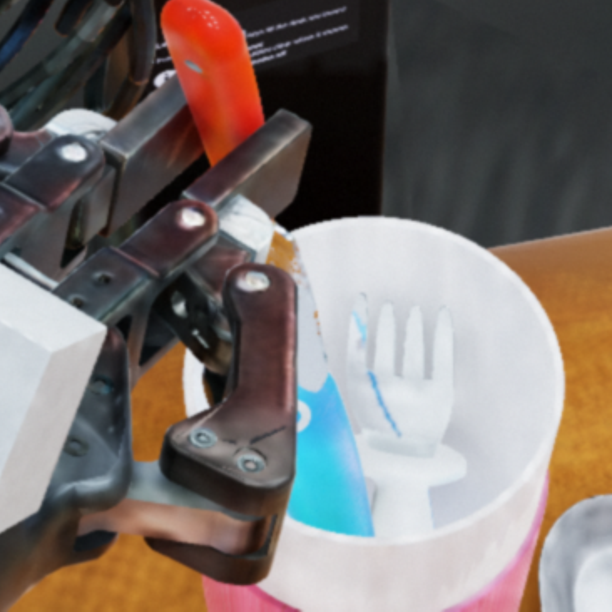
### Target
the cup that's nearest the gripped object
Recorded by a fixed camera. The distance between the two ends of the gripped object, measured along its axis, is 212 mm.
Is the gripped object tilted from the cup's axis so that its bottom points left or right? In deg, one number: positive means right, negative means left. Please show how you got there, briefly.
Bottom at (307, 388)
50 mm back along its center line: (283, 312)
If it were straight, that would be at (308, 272)
The difference has a component of 23.2 px left
At about 4.49 px/mm, that's 23.2 / 4.49 = 5.2 mm
Its rear end leans asin(5.2 / 50) = 6° that way, so its bottom points right
Answer: 6
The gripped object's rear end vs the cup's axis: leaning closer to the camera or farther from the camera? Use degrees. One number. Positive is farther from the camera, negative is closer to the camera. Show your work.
Bottom at (307, 388)
50 mm back along its center line: (283, 312)
If it were straight, that would be at (308, 272)
The difference has a component of 37.0 px closer to the camera
At about 3.82 px/mm, that's 37.0 / 3.82 = 9.7 mm
Its rear end leans asin(9.7 / 50) = 11° that way, so its bottom points farther from the camera
Answer: -11
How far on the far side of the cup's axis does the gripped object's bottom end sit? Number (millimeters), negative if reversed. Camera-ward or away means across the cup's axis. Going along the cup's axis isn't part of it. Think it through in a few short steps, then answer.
Bottom at (307, 388), cup at (374, 377)
Gap along the axis ≈ 2.7 mm
Pushed straight in, it lands at (306, 394)
Its miss has a component of 18.7 px closer to the camera
Scale that way ≈ 3.7 px/mm
Offset = 18.7 / 3.7 = 5.1 mm
Answer: -5.1
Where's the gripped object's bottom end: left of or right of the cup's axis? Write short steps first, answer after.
Bottom at (307, 388), cup at (374, 377)
Gap along the axis ≈ 2.7 mm
Pushed straight in, it lands at (306, 394)
Its miss has a component of 66.9 px left
Scale that way ≈ 4.29 px/mm
Offset = 66.9 / 4.29 = 15.6 mm
Answer: Left
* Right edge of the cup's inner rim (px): (555, 381)
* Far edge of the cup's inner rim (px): (376, 225)
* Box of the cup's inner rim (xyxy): [193, 225, 555, 536]
